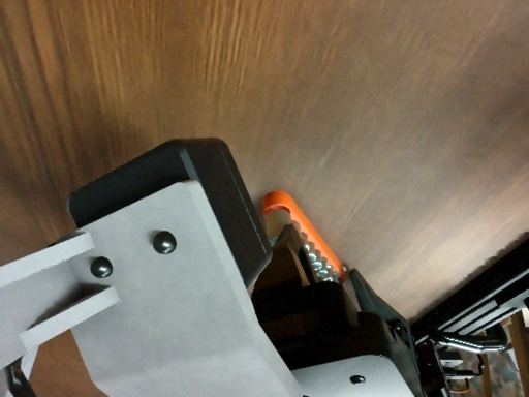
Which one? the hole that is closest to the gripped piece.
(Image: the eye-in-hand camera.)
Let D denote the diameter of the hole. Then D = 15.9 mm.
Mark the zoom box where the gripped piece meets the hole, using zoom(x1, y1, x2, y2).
zoom(210, 170, 320, 280)
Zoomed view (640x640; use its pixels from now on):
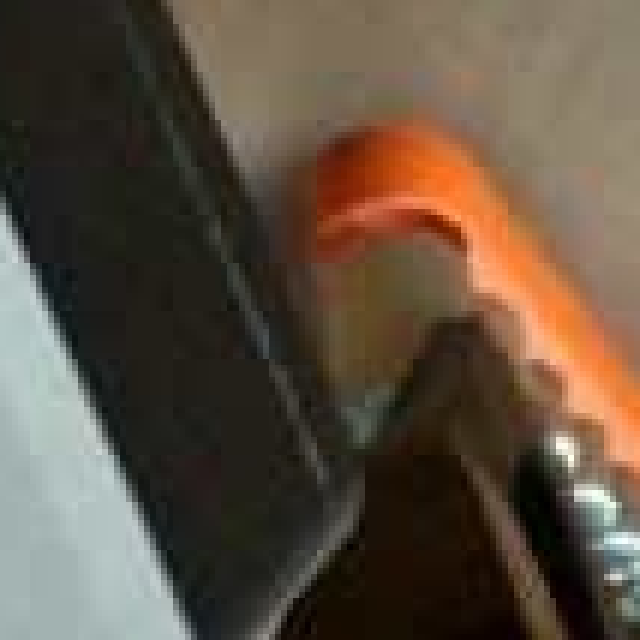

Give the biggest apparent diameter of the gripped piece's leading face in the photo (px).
147 px

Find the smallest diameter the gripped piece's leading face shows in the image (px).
96 px

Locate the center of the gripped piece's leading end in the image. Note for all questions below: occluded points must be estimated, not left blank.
[395, 274]

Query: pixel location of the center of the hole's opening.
[393, 254]

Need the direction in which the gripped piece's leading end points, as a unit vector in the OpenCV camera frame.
[-0.05, -0.72, 0.70]

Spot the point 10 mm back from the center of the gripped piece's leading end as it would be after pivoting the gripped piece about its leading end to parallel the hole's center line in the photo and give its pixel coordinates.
[402, 349]

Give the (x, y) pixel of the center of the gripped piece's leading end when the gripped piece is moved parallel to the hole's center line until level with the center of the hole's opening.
[393, 254]

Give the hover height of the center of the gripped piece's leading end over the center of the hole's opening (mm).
2.8 mm

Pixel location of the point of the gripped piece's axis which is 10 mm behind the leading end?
[403, 347]

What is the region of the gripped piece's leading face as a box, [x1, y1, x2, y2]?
[322, 224, 469, 321]

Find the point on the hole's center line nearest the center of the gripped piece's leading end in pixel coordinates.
[395, 274]

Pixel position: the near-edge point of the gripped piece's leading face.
[391, 225]
